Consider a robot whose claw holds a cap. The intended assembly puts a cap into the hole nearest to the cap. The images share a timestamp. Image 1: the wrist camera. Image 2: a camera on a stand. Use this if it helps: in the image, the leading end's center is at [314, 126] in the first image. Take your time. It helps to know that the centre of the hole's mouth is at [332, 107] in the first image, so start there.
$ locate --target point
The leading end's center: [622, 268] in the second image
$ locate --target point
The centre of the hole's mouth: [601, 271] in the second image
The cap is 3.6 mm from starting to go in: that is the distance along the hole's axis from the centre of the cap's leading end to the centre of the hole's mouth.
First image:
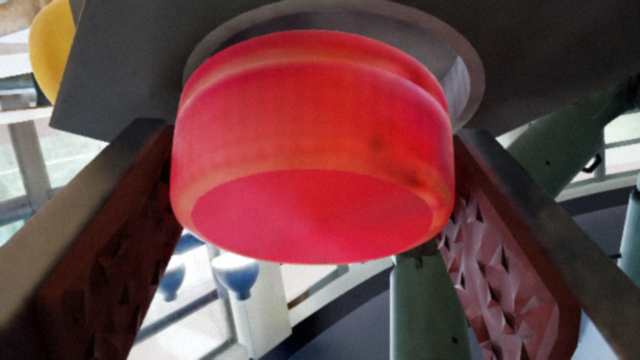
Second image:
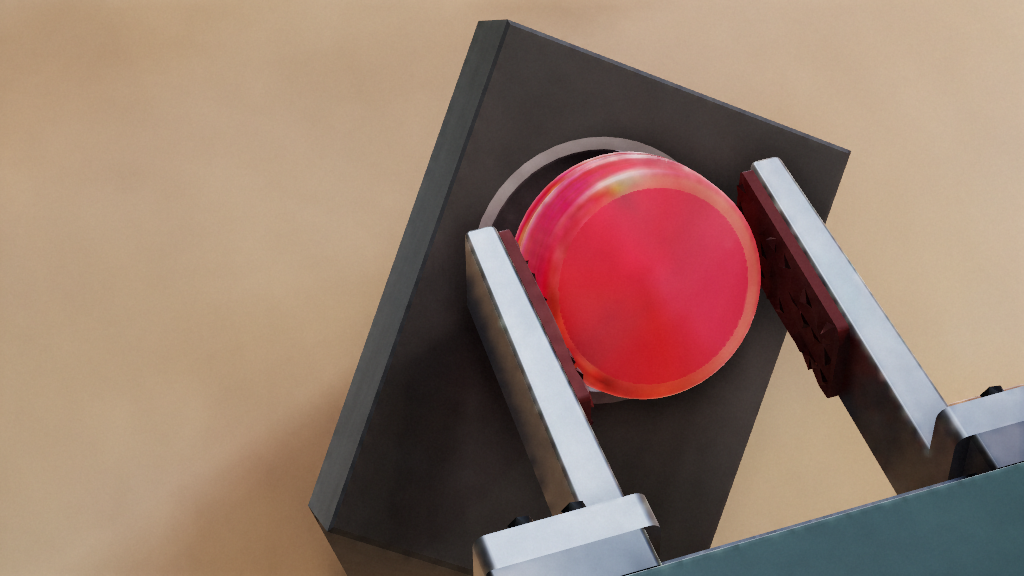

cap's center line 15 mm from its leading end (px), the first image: [312, 212]
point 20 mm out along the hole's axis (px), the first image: [332, 225]
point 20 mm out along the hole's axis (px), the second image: [635, 283]
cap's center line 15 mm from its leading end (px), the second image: [650, 284]
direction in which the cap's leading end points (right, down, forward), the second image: [-0.26, -0.18, 0.95]
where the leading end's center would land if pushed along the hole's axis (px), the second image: [616, 266]
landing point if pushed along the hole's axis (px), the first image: [314, 106]

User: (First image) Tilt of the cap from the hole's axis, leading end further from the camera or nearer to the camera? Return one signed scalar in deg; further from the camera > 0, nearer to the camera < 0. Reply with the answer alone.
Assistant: 5

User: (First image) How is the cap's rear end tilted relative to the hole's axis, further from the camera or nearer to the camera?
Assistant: nearer

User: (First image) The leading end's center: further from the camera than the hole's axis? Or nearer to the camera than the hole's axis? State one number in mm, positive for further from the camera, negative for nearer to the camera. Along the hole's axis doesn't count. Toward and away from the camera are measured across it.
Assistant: 0.0

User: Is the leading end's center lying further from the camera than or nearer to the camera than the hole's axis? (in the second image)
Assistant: further
